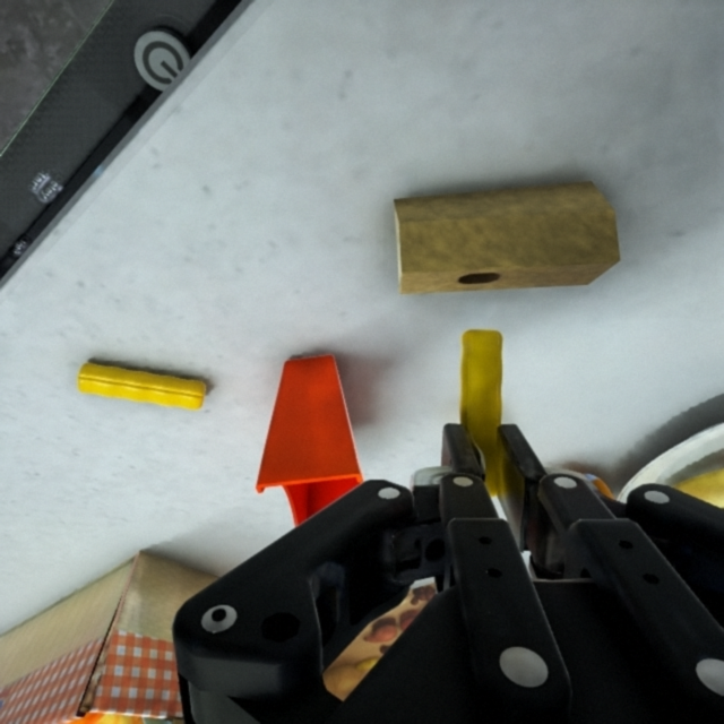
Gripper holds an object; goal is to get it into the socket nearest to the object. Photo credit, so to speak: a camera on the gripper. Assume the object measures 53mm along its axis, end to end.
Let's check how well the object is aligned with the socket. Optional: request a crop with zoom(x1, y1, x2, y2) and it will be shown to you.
zoom(360, 200, 620, 460)
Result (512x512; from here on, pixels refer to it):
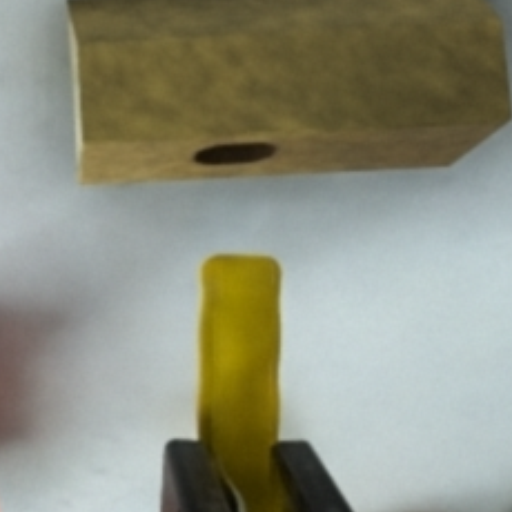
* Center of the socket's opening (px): (234, 154)
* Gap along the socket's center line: 1.96 cm
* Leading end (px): (239, 255)
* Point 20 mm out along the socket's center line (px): (243, 266)
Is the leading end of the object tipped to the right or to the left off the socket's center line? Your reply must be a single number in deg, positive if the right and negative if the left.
5
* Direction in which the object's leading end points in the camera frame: [0.02, -1.00, 0.02]
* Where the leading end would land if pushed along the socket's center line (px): (231, 140)
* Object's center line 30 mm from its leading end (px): (237, 438)
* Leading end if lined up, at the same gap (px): (242, 264)
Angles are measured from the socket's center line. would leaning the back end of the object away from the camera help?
no
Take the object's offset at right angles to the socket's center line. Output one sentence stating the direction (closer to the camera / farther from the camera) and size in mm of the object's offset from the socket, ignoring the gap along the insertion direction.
The object is 8.4 mm closer to the camera.
